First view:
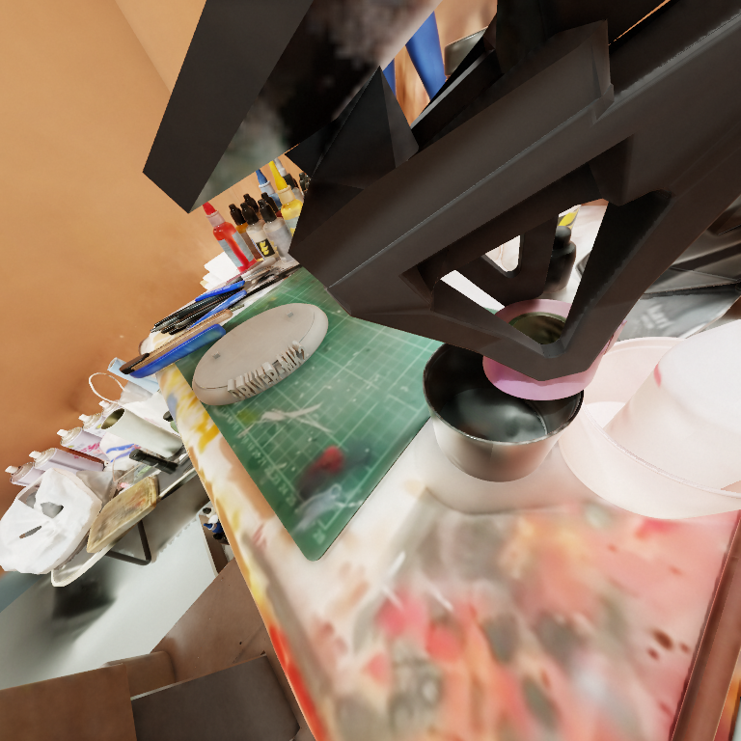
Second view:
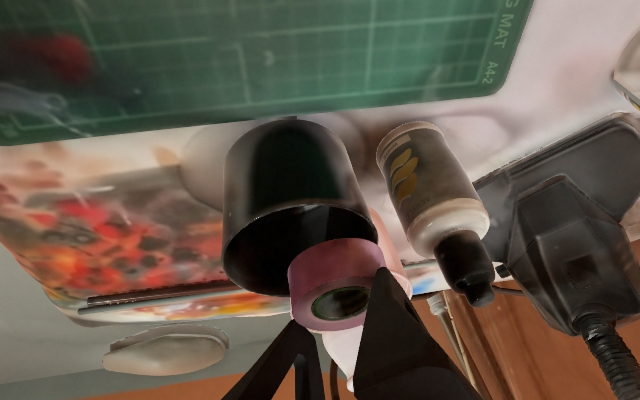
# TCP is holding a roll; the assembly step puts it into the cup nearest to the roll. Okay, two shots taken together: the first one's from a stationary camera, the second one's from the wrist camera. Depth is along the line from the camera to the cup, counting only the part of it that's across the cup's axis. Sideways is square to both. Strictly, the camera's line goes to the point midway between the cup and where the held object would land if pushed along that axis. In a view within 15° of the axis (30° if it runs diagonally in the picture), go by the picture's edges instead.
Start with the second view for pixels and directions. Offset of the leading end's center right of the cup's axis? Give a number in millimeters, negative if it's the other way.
13.1
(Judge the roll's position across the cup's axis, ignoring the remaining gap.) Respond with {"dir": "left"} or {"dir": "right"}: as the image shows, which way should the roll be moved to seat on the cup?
{"dir": "left"}
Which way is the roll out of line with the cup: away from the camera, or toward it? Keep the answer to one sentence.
It is out of line away from the camera.
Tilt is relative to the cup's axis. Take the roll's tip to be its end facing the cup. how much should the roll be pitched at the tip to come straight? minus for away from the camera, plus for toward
+1.9°
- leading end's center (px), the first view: [533, 361]
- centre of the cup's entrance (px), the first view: [494, 376]
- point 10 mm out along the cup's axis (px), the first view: [496, 362]
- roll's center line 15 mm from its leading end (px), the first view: [539, 337]
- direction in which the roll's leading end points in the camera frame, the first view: [0.30, 0.64, 0.71]
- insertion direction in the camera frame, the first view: [0.28, 0.63, 0.73]
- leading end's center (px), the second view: [336, 267]
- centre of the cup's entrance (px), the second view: [302, 256]
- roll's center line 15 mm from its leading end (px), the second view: [343, 298]
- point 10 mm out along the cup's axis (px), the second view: [305, 277]
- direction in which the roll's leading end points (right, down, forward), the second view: [-0.17, -0.71, 0.68]
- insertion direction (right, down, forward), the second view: [-0.17, -0.73, 0.66]
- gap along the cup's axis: 1.4 mm
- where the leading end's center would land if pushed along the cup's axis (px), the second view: [335, 265]
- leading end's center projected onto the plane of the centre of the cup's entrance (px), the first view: [532, 363]
